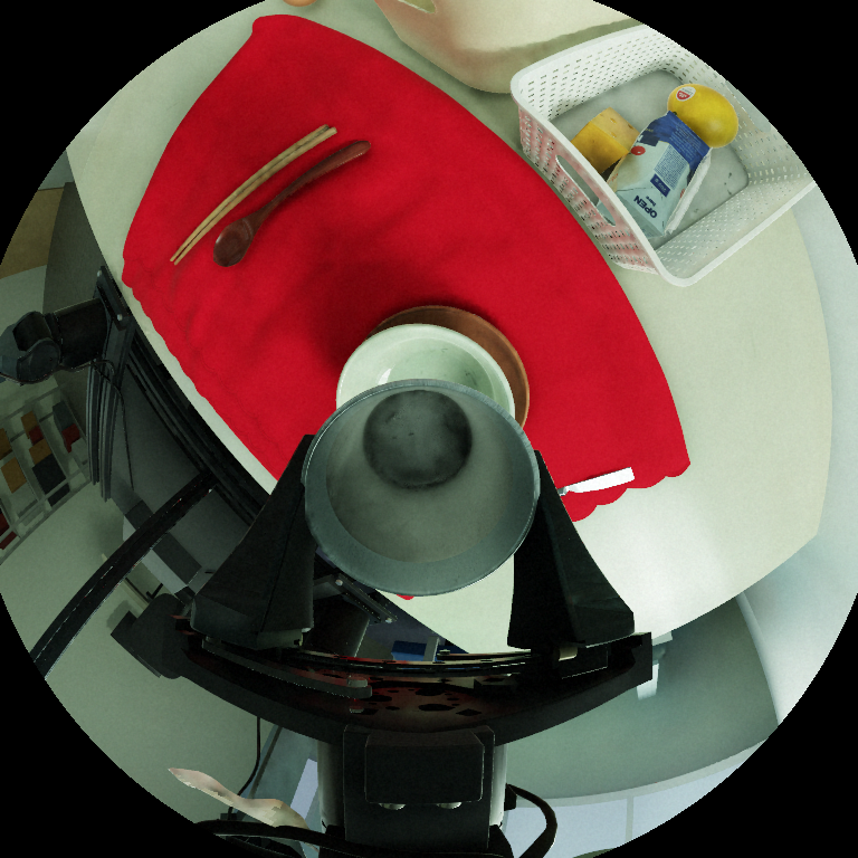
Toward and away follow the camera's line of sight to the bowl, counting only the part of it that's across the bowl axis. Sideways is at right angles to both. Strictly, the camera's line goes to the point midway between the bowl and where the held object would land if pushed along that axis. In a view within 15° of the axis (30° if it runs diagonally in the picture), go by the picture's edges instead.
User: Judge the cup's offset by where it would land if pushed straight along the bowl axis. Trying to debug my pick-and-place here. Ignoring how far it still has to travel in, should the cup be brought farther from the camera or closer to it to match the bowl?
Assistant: Farther
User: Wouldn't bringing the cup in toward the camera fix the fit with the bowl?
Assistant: No
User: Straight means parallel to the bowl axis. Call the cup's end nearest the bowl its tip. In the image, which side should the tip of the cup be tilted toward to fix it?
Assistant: Right
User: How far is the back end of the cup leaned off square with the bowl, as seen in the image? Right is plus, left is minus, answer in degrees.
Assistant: 6.7°
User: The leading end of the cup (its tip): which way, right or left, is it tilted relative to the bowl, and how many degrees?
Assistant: Left, 6.7°
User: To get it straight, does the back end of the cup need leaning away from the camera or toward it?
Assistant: Away from the camera
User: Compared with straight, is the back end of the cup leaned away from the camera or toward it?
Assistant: Toward the camera
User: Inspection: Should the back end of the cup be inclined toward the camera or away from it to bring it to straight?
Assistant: The back end should be inclined 18.6° away from the camera.
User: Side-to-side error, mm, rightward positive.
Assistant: 4 mm
